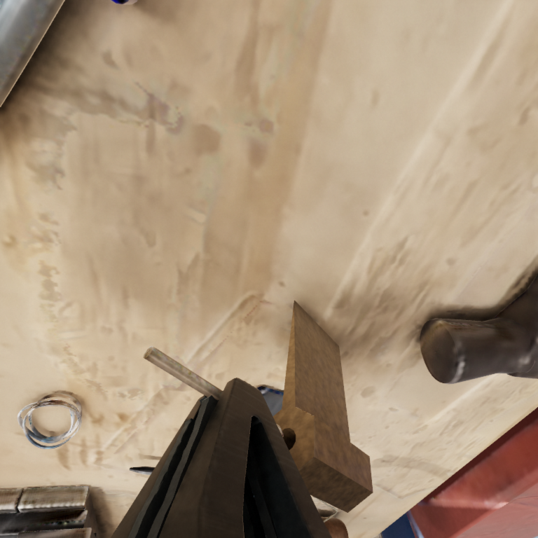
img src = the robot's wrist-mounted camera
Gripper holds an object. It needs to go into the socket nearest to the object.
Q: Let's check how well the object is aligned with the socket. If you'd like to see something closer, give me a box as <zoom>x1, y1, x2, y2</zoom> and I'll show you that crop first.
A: <zoom>250, 390, 360, 500</zoom>
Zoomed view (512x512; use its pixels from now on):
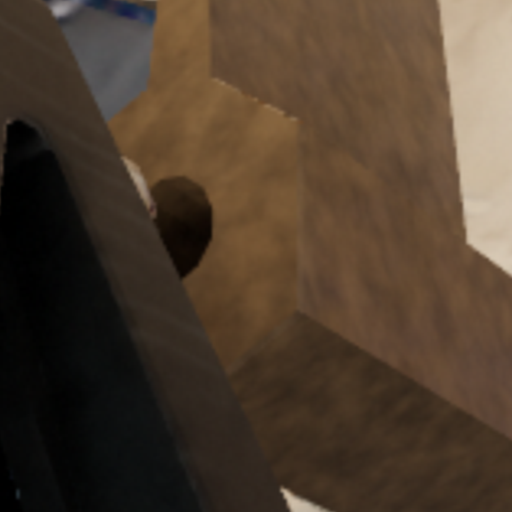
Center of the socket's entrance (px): (168, 229)
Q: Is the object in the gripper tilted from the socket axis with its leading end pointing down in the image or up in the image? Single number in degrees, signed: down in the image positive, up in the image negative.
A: 1
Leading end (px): (148, 213)
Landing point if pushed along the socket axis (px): (265, 284)
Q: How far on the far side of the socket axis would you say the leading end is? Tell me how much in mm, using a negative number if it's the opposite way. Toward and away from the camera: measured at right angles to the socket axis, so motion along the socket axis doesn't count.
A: -9.2
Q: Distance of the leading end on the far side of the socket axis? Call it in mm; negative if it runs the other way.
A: -9.2
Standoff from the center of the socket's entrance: 14.1 mm
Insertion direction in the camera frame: [0.58, 0.60, 0.55]
